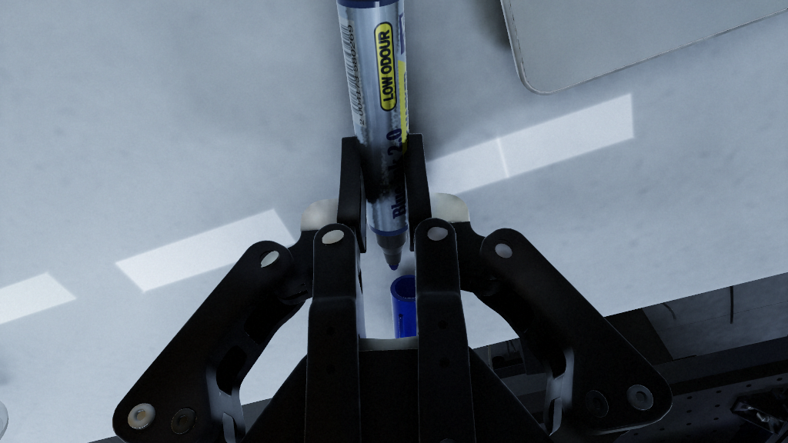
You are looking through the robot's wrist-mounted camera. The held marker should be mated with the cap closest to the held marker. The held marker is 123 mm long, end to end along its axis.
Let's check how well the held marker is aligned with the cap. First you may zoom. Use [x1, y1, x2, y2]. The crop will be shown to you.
[350, 210, 460, 320]
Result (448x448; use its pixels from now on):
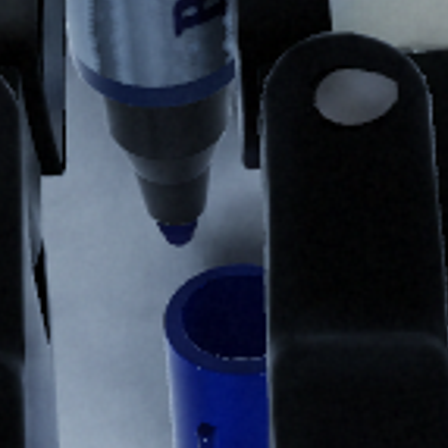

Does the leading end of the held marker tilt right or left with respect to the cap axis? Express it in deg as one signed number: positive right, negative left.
1

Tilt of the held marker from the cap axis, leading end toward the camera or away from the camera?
away

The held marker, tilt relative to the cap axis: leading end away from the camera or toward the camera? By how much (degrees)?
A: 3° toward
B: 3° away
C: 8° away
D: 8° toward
C

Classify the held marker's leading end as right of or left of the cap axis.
left

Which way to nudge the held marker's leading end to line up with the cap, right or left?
right

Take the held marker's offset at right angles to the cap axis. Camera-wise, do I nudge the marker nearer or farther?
nearer

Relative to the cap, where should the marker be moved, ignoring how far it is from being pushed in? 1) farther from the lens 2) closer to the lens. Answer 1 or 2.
2
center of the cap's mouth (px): [241, 316]
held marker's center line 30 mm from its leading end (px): [162, 51]
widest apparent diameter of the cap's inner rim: 119 px
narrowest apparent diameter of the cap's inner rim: 85 px
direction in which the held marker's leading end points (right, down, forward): [0.06, 0.72, 0.69]
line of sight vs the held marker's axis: 40°
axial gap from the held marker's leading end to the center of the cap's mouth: 9.3 mm
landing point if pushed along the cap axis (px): [183, 302]
